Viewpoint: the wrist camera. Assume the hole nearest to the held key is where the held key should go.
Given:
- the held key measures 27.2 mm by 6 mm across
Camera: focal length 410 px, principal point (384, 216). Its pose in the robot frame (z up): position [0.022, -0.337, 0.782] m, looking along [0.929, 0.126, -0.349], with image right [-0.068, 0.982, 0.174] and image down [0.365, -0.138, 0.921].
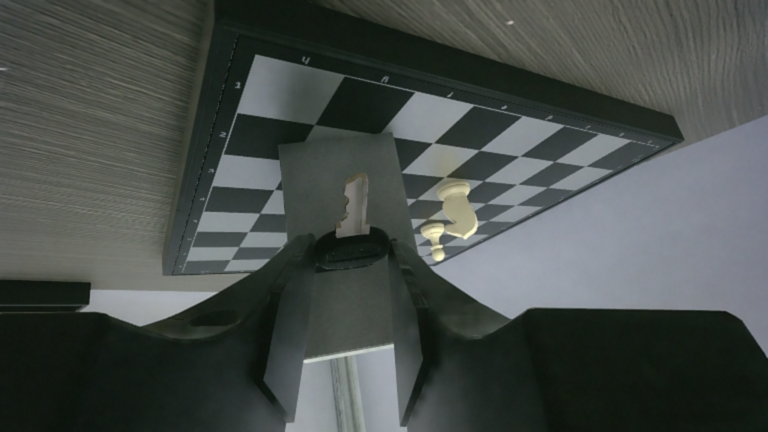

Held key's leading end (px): (352, 262)
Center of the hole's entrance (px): (342, 257)
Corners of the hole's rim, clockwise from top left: (305, 251), (374, 241), (378, 263), (307, 274)
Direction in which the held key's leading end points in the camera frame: [-0.08, 0.43, 0.90]
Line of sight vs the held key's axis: 19°
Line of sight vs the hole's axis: 16°
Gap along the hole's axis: 27 mm
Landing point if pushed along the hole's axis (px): (352, 277)
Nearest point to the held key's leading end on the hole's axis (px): (340, 239)
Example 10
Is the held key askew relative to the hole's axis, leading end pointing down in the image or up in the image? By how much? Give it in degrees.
Down, 4°
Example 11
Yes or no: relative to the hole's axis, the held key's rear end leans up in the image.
Yes
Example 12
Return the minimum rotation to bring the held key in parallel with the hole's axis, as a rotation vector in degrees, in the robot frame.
[0, 4, 1]
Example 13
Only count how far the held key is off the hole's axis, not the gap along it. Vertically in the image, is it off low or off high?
Low
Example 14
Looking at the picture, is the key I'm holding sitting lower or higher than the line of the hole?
lower
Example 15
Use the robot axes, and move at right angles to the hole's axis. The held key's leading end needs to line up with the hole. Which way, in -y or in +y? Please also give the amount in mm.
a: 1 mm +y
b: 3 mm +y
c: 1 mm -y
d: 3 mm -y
d
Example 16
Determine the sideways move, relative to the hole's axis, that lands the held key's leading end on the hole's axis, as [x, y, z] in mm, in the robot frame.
[0.0, -3.2, -9.9]
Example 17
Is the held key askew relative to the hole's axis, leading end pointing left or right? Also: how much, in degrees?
0°
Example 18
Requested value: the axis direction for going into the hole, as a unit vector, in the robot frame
[1.00, 0.00, 0.00]
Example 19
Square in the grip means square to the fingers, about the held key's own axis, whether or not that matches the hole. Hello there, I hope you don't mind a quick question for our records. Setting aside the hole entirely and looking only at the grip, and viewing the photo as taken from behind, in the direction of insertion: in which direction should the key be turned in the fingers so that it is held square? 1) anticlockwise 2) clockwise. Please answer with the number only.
2
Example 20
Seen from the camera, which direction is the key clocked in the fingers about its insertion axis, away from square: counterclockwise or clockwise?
counterclockwise
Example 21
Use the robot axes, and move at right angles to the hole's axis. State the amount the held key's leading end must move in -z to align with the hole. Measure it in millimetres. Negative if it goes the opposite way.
10
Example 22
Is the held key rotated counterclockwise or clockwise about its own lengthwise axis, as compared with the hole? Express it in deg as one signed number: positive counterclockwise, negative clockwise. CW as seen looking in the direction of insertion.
0
